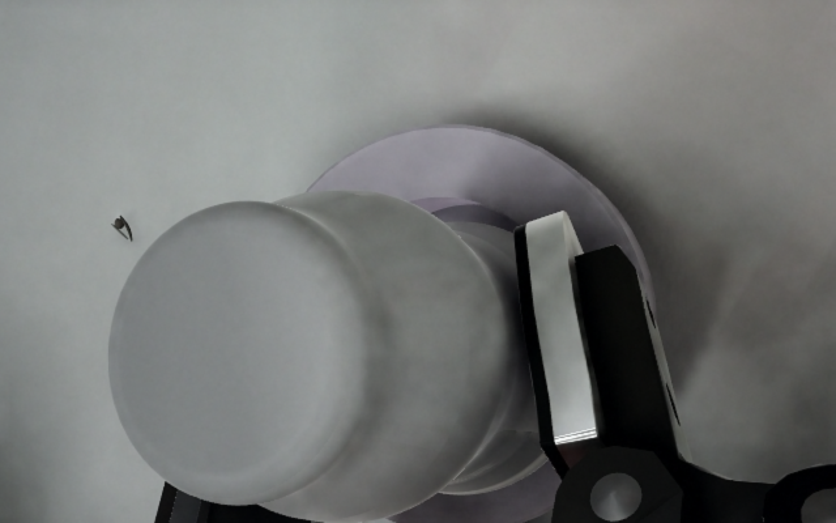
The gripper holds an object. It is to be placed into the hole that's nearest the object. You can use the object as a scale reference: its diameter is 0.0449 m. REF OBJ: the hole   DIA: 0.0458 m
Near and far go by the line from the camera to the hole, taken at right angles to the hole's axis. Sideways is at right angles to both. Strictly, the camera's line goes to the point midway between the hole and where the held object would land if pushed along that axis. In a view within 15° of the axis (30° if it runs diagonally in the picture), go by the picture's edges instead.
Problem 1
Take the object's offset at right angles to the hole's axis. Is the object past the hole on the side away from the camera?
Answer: No
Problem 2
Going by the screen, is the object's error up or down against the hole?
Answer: The error is down on the screen.
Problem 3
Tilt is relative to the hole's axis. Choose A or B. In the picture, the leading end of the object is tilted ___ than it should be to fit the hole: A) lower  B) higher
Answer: A
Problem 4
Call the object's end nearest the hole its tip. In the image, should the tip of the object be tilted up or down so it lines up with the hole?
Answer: up
